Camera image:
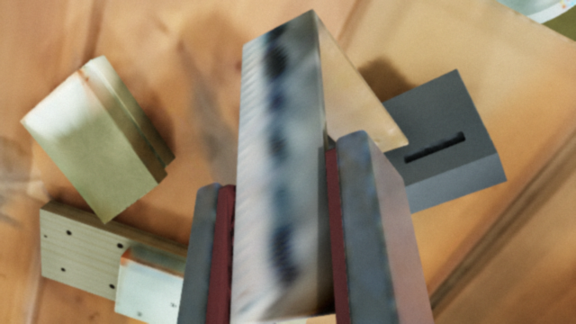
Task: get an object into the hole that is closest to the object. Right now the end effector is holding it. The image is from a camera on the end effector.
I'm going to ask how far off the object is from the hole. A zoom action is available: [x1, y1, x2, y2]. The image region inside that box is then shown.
[270, 0, 540, 270]
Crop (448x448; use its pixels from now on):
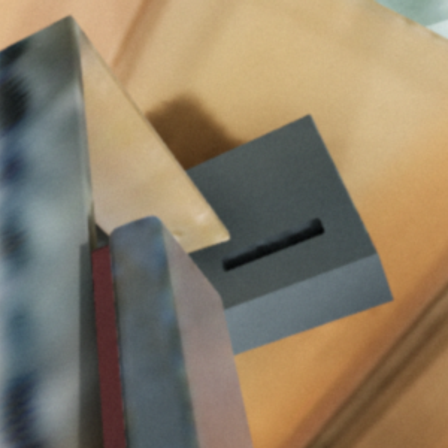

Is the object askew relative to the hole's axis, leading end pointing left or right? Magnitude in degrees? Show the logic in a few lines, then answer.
Leading end at [183, 250]
50 mm back along its center line: [59, 97]
If it were straight, that would be at [65, 95]
The difference has a component of 6.1 px left
At about 6.79 px/mm, that's 6.1 / 6.79 = 0.9 mm
Its tail end leans asin(0.9 / 50) = 1° that way, so its leading end points right
So: Right, 1 degree

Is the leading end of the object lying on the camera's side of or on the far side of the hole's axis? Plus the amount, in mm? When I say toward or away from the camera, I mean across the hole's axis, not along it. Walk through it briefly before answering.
Leading end at [183, 250], hole at [270, 245]
Gap along the axis ≈ 5.9 mm
Pushed straight in, it lands at [194, 263]
Its miss has a component of 24.5 px away from the camera
Scale that way ≈ 4.21 px/mm
Offset = 24.5 / 4.21 = 5.8 mm
So: Far side, 5.8 mm

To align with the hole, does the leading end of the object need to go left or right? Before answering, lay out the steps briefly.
Leading end at [183, 250], hole at [270, 245]
Gap along the axis ≈ 5.9 mm
Pushed straight in, it lands at [194, 263]
Its miss has a component of 74.0 px left
Scale that way ≈ 5.11 px/mm
Offset = 74.0 / 5.11 = 14.5 mm
So: Right
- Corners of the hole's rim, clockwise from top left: [219, 257], [318, 217], [325, 232], [224, 272]
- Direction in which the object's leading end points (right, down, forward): [0.53, 0.44, 0.73]
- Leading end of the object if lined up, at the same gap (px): [262, 230]
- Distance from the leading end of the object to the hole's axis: 15.6 mm
